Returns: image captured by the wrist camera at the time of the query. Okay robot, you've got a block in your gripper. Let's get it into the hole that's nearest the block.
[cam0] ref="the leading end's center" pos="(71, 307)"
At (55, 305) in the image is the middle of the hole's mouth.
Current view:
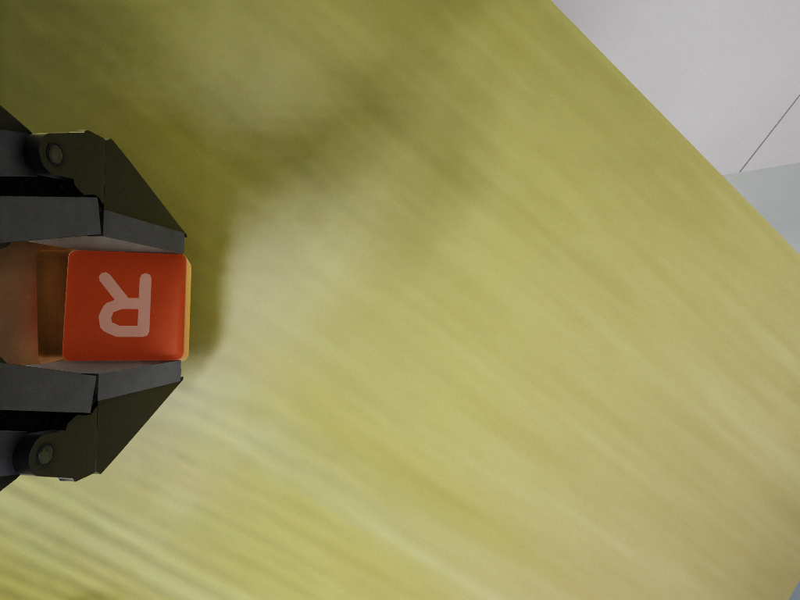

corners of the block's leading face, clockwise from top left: (66, 248), (82, 259), (76, 362), (59, 360)
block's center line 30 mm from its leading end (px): (183, 308)
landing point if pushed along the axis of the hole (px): (47, 306)
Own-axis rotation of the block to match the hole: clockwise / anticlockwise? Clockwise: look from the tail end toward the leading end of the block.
anticlockwise
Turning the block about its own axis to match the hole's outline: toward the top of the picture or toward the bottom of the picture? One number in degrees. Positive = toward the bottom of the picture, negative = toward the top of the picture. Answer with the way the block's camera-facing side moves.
13
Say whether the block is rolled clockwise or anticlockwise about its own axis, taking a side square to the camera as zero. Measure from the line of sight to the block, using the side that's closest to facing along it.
clockwise
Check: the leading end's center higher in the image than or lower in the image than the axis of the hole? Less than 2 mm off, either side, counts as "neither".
neither
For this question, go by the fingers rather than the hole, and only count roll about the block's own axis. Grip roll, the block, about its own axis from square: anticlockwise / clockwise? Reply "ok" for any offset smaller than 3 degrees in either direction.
clockwise
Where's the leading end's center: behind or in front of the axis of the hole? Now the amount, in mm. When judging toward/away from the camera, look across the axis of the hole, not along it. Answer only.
in front, 3 mm
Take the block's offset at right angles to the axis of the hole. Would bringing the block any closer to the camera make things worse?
Yes
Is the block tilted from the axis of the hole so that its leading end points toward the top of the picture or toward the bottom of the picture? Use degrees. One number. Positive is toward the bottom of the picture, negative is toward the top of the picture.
1
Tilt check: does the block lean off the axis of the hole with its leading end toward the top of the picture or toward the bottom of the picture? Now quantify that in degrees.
down, 1 degree
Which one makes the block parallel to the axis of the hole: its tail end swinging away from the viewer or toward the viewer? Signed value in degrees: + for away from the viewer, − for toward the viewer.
-15
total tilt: 15 degrees
